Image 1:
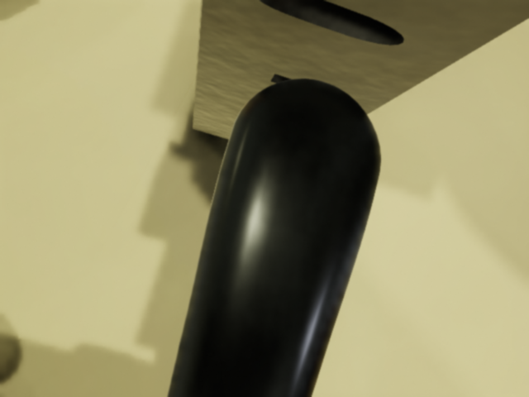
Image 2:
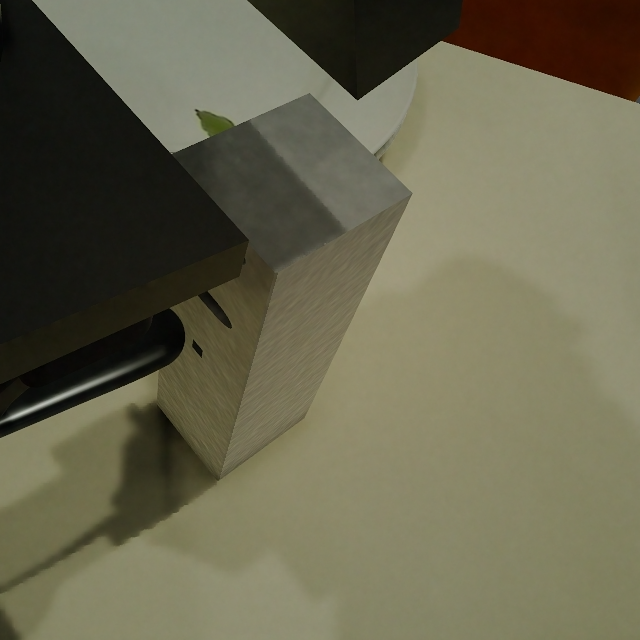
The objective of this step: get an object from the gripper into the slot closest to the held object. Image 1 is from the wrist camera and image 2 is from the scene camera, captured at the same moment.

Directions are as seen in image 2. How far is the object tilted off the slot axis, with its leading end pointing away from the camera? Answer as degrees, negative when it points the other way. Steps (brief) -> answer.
If it were straight, the object would be seen about 71° from end-on
It's seen about 66° from end-on
Its rear end leans 71 - 66 = 5° toward the camera, so its leading end points away from the camera
So: 5

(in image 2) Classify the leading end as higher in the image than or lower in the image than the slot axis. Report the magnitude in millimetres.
lower, 1.2 mm

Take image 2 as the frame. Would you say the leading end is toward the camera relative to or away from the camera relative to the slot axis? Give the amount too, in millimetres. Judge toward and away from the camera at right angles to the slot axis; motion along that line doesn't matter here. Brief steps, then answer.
Image 2: leading end at (178, 316), slot at (204, 296)
Image 1: leading end at (325, 83), slot at (328, 16)
Let g be the gap along the axis, d the offset away from image 2's camera, and s the offset downward in image 2
s ≈ 1.2 mm
In image 2 it looks 8.6 mm out along the axis: 0.93 g + 0.37 d = 8.6
In image 1 it looks 1.9 mm across the axis (right is positive): -0.59 d + 0.81 s = 1.9
Solving: g = 9.9 mm, d = -1.6 mm
So: toward, 1.6 mm

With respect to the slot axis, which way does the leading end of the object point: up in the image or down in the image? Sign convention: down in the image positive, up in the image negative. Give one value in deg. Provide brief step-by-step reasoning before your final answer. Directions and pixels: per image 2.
Leading end at (178, 316)
10 mm back along its center line: (145, 333)
If it were straight, that would be at (145, 335)
The difference has a component of 2.1 px up in the image
At about 3.99 px/mm, that's 2.1 / 3.99 = 0.5 mm
Its rear end leans asin(0.5 / 10) = 3° that way, so its leading end points down in the image
So: 3

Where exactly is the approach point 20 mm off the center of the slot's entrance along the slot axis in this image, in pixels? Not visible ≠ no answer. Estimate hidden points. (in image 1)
(293, 149)

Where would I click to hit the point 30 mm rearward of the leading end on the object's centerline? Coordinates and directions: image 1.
(271, 296)

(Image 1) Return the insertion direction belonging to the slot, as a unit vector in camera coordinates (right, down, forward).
[0.25, -0.96, 0.10]

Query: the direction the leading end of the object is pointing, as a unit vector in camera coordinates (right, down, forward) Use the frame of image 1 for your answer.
[0.25, -0.95, 0.19]

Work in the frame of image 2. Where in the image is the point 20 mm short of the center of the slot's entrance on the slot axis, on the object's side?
(141, 332)

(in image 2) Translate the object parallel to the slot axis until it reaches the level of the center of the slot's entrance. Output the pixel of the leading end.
(209, 298)

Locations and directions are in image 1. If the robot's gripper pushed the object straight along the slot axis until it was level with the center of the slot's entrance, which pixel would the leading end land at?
(342, 17)

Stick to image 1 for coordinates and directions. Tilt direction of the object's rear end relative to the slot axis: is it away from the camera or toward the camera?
toward

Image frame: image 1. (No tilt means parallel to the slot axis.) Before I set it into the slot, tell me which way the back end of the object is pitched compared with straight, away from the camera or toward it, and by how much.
Toward the camera by 5°

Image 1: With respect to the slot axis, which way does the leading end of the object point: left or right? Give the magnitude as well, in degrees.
0°
